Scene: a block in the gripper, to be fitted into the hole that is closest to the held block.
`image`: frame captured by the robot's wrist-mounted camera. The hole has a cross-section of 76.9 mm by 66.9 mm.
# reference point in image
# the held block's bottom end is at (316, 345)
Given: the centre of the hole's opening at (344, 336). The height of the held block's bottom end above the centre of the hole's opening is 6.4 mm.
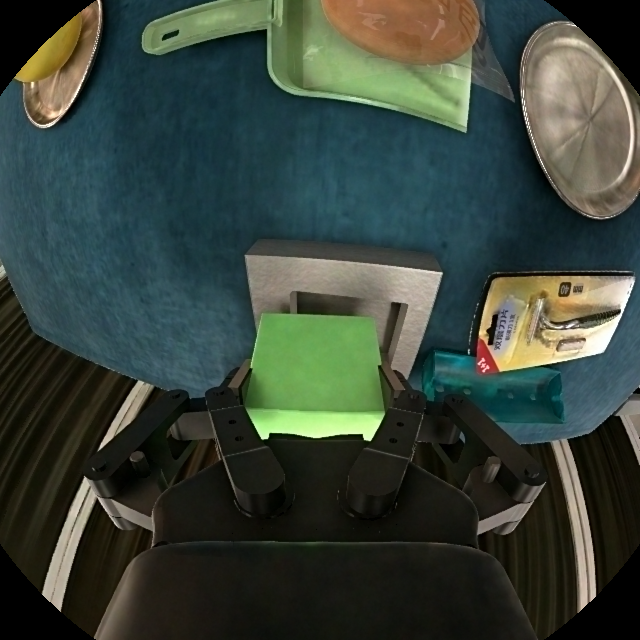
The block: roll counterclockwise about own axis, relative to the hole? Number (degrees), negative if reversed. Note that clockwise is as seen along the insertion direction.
-1

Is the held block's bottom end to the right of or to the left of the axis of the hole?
Left

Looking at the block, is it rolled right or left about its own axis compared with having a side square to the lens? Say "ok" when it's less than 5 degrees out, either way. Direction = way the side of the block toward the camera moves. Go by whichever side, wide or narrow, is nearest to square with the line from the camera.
ok

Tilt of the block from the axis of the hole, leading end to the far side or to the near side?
Near side

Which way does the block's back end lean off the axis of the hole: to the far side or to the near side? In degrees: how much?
Far side, 5 degrees

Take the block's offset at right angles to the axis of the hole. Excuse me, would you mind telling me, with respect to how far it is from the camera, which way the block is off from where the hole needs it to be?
Too far from the camera
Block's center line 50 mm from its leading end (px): (312, 409)
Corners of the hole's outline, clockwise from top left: (288, 290), (409, 302), (389, 371), (293, 361)
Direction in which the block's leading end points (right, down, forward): [0.04, -0.70, 0.71]
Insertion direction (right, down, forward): [0.14, -0.62, 0.77]
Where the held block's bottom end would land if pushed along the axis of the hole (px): (318, 338)
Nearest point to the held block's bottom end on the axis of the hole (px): (344, 342)
